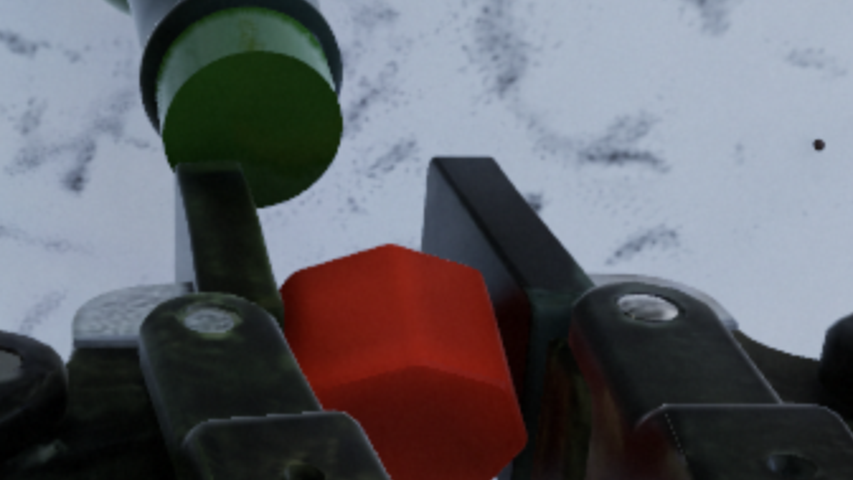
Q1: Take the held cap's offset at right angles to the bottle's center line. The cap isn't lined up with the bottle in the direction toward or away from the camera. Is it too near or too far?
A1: Too far
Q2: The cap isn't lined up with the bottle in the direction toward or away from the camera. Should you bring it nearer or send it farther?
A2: Nearer
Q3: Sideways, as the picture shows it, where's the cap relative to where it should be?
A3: Too far right
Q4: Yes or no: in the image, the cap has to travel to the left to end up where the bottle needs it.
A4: Yes
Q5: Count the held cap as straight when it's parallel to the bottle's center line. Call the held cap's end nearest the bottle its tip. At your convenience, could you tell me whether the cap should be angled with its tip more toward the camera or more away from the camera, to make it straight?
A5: Away
